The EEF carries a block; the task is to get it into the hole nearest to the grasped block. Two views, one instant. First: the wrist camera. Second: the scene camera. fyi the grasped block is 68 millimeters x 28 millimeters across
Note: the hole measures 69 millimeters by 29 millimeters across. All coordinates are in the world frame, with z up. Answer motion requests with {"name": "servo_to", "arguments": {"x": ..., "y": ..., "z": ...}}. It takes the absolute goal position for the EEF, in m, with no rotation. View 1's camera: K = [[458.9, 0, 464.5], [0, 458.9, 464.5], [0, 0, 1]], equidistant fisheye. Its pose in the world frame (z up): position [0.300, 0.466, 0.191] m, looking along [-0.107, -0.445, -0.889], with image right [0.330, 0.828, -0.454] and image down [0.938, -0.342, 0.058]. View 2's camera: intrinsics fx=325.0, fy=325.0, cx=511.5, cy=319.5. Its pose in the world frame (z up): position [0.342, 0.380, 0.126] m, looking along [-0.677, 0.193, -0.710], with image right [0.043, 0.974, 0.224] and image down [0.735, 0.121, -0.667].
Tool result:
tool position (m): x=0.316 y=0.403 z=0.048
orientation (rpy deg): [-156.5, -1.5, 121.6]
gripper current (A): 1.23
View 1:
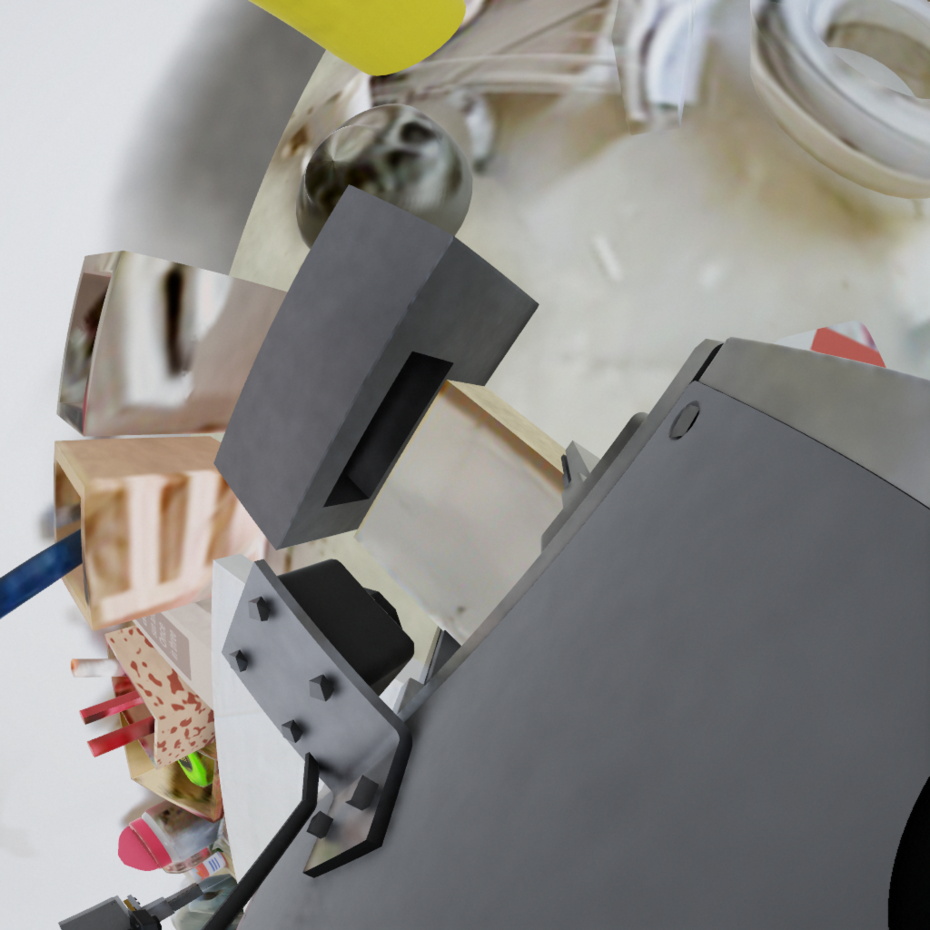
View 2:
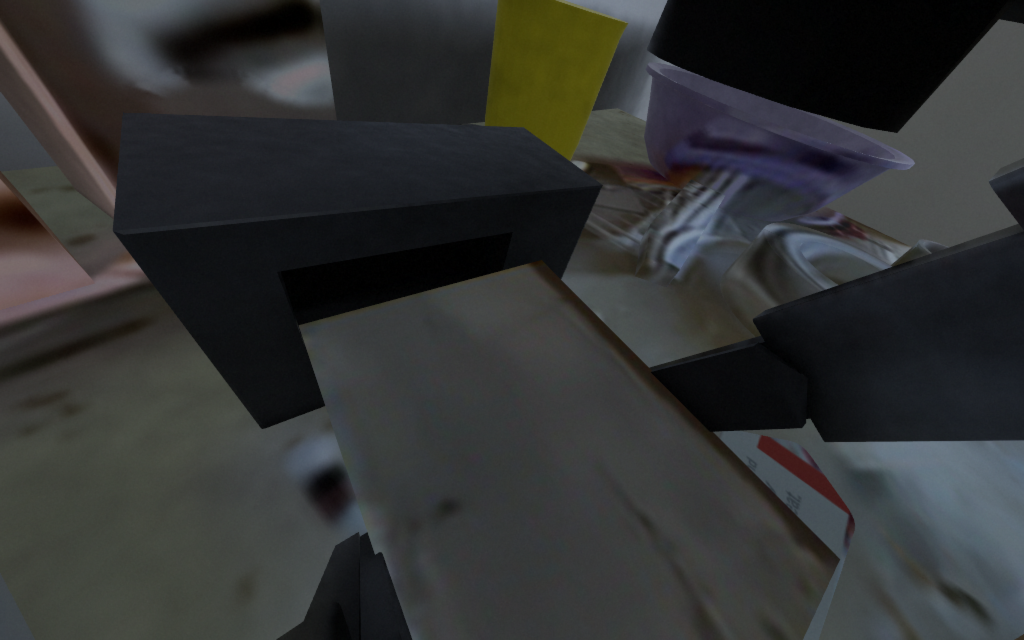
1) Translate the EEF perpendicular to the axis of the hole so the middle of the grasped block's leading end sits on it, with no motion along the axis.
{"name": "servo_to", "arguments": {"x": 0.316, "y": 0.402, "z": 0.048}}
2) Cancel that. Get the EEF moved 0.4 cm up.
{"name": "servo_to", "arguments": {"x": 0.316, "y": 0.403, "z": 0.052}}
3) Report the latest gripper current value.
1.23 A
